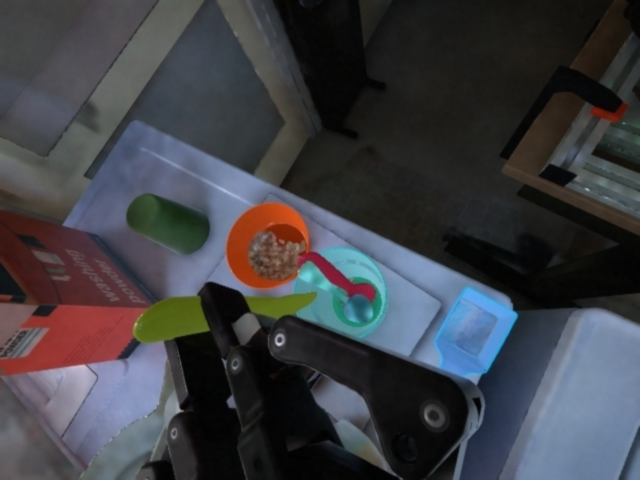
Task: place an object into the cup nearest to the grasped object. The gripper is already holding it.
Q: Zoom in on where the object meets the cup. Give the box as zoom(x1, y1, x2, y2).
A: zoom(190, 200, 400, 410)
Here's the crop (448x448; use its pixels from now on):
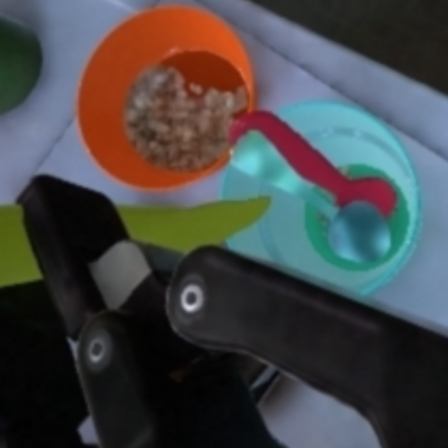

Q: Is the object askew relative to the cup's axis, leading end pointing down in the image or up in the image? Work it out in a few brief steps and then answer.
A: Leading end at x=264, y=212
50 mm back along its center line: x=214, y=217
If it were straight, that would be at x=227, y=203
The difference has a component of 13.2 px down in the image
At about 2.92 px/mm, that's 13.2 / 2.92 = 4.5 mm
Its tail end leans asin(4.5 / 50) = 5° that way, so its leading end points up in the image
=> up

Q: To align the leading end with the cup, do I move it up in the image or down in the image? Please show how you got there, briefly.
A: Leading end at x=264, y=212, cup at x=316, y=199
Gap along the axis ≈ 7.1 mm
Pushed straight in, it lands at x=268, y=213
Its miss has a component of 12.9 px down in the image
Scale that way ≈ 2.37 px/mm
Offset = 12.9 / 2.37 = 5.4 mm
=> up

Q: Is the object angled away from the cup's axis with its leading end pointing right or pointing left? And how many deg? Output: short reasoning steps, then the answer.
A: Leading end at x=264, y=212
50 mm back along its center line: x=214, y=217
If it were straight, that would be at x=227, y=203
The difference has a component of 12.5 px left
At about 2.73 px/mm, that's 12.5 / 2.73 = 4.6 mm
Its tail end leans asin(4.6 / 50) = 5° that way, so its leading end points right
=> right, 5°
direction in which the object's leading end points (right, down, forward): [0.33, 0.15, 0.93]
